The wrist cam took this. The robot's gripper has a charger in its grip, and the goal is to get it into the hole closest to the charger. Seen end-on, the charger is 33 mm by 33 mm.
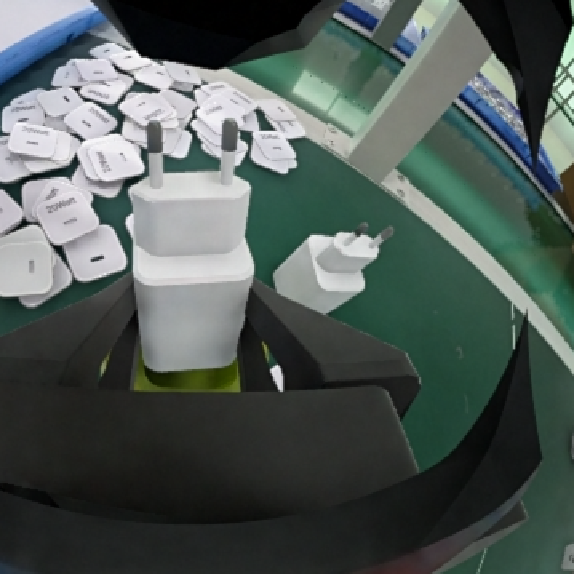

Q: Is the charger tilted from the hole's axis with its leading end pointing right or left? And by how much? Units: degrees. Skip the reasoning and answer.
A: 12 degrees right
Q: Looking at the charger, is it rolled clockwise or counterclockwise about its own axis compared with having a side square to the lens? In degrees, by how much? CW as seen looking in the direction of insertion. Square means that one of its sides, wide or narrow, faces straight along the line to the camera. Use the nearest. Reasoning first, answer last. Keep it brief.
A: Across its leading end, its midline runs from [142, 335] to [230, 329]
Square to the camera, that would run from [142, 331] to [231, 334]
So it's rolled about 7° counterclockwise
=> 7 degrees counterclockwise
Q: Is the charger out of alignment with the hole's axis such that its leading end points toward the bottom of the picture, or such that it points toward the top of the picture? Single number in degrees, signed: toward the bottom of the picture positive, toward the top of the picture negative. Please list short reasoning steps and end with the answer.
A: Leading end at [187, 332]
50 mm back along its center line: [190, 222]
If it were straight, that would be at [237, 274]
The difference has a component of 55.9 px toward the top of the picture
At about 3.29 px/mm, that's 55.9 / 3.29 = 17.0 mm
Its back end leans asin(17.0 / 50) = 20° that way, so its leading end points toward the bottom of the picture
=> +20
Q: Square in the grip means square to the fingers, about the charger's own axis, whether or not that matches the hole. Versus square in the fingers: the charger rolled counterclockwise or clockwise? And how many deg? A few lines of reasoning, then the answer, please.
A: Across its leading end, its midline runs from [142, 335] to [230, 329]
Square in the fingers, that would run from [142, 331] to [231, 333]
So it's rolled about 6° counterclockwise
=> 6 degrees counterclockwise
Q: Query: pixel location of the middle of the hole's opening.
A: [191, 341]
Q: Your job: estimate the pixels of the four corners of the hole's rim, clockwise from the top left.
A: [146, 294], [233, 302], [237, 389], [143, 386]
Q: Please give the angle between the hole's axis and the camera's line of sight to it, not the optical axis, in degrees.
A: 22
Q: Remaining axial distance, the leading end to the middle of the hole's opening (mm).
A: 11.9 mm
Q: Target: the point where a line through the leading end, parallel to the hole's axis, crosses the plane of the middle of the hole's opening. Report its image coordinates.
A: [179, 341]
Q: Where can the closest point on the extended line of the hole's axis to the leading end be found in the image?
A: [200, 333]
